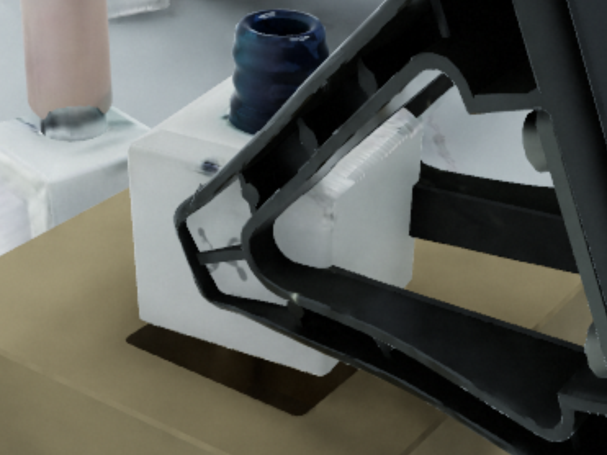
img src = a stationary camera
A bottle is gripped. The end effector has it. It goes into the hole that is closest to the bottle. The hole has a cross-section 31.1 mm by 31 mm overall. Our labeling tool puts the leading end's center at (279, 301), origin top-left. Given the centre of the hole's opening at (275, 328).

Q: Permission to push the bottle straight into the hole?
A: No. Roll the bottle 8° clockwise, as seen from its top. Move the bottle 0.7 mm left and 2.4 mm towards the camera. Then slide it straight in.

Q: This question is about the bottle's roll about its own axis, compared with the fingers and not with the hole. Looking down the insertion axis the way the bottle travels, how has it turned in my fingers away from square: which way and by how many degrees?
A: Counterclockwise, 7 degrees

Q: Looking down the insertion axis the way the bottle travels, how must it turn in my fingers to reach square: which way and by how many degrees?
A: Clockwise, 7 degrees

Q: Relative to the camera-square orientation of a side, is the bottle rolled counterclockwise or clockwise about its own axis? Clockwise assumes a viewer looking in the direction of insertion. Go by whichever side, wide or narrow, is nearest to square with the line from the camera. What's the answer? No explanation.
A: Clockwise

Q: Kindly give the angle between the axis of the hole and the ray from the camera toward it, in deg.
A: 57

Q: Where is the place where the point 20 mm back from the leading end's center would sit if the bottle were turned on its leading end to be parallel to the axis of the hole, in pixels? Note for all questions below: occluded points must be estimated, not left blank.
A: (280, 175)

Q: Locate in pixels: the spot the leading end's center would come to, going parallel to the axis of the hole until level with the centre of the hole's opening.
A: (279, 319)
